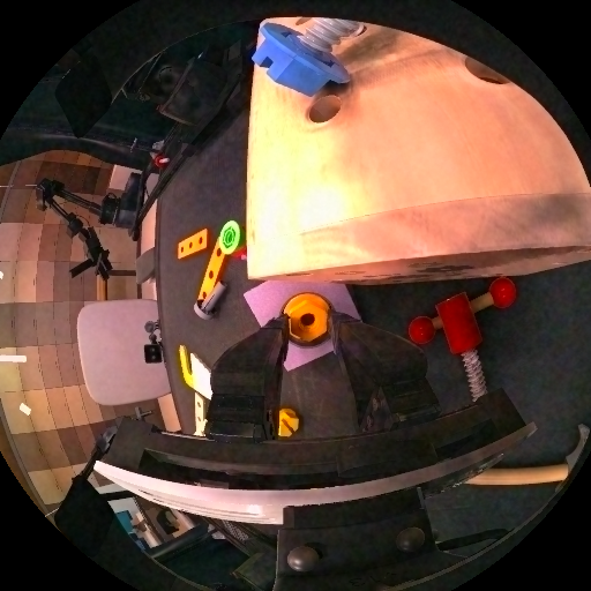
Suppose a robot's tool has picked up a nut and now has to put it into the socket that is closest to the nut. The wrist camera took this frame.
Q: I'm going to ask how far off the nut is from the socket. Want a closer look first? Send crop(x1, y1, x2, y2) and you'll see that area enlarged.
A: crop(240, 250, 360, 370)
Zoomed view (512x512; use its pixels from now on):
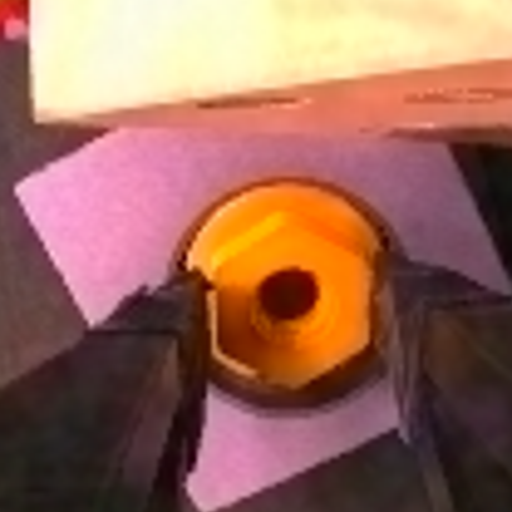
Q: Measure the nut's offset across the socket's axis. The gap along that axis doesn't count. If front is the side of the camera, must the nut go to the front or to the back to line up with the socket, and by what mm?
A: To the back, 4.2 mm.
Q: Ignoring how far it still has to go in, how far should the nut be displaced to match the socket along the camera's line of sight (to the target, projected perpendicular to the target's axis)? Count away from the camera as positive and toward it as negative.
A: +4.2 mm
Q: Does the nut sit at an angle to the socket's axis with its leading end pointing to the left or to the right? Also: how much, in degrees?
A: 1° left
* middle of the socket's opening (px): [289, 302]
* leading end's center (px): [287, 284]
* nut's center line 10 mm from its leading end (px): [291, 302]
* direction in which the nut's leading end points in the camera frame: [-0.01, -0.20, 0.98]
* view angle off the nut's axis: 17°
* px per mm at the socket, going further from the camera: 5.6
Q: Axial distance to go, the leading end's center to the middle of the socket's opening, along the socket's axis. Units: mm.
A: Unclear at this size: roughly 0 to 11 mm. A closer look would help.
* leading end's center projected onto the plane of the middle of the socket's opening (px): [286, 279]
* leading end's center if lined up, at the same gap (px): [290, 308]
